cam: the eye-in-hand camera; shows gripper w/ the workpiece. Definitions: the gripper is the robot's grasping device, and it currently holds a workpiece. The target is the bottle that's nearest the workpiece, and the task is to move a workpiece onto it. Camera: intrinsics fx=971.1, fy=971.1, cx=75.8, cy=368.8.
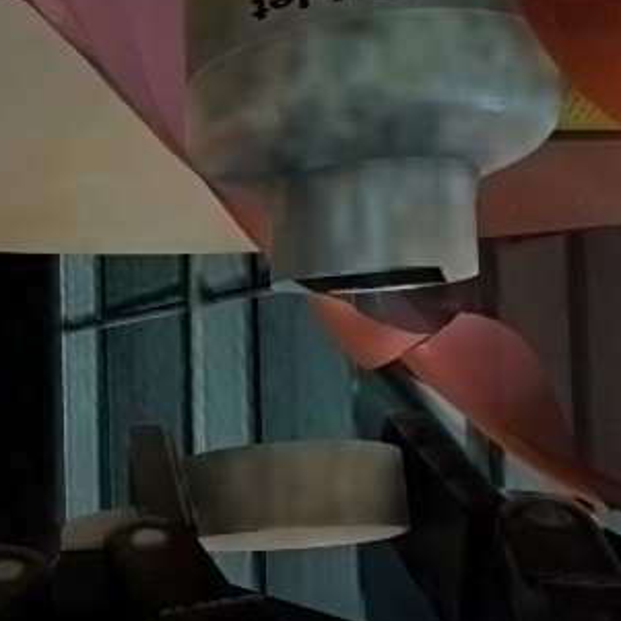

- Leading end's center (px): (279, 462)
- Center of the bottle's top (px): (372, 281)
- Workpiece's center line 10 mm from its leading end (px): (285, 522)
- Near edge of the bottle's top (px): (377, 267)
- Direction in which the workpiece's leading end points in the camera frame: [-0.05, -0.96, 0.27]
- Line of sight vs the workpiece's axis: 81°
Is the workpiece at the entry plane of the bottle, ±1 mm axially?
No
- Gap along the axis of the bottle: 28 mm
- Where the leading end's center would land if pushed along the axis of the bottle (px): (271, 294)
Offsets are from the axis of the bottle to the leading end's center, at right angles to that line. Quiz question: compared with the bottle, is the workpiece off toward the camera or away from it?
Away from it
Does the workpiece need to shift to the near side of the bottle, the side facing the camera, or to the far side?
near
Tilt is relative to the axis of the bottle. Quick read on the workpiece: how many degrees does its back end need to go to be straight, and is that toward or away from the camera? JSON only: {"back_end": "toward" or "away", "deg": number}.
{"back_end": "away", "deg": 12}
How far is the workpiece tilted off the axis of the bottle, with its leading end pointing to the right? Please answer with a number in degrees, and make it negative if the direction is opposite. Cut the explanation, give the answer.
-4
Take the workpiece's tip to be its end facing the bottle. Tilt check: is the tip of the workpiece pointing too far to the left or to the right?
left
